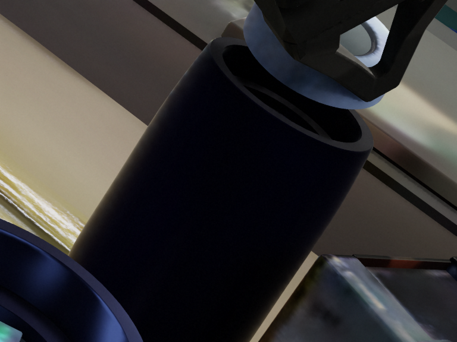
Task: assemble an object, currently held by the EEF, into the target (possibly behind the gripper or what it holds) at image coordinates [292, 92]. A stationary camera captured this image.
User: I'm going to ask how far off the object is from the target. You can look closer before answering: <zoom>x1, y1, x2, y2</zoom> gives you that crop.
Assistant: <zoom>187, 0, 457, 270</zoom>
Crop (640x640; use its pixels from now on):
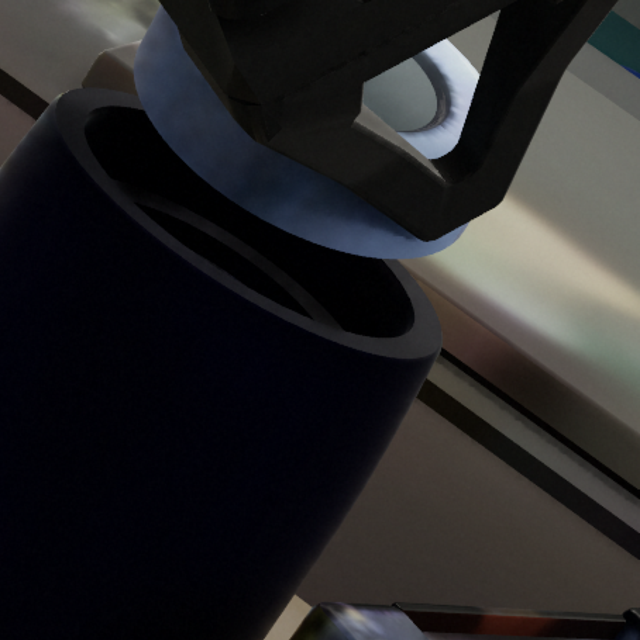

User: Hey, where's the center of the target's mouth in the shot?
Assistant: [250, 218]

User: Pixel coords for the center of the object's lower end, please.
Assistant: [304, 133]

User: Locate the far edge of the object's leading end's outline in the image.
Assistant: [349, 60]

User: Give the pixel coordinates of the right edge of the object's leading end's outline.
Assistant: [465, 228]

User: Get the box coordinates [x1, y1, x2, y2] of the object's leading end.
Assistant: [133, 17, 470, 259]

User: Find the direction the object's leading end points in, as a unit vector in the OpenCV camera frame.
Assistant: [-0.40, 0.71, 0.58]

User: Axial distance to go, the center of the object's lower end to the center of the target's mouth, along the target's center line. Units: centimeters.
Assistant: 1.6 cm

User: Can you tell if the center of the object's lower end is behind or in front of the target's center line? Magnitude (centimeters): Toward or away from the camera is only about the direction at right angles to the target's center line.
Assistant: behind, 0.3 cm

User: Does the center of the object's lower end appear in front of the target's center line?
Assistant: no

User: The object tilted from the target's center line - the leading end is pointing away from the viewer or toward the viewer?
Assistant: away

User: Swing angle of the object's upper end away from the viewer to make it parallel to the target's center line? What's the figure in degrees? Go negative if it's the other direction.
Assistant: 14

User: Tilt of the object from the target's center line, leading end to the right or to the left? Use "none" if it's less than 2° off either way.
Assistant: right
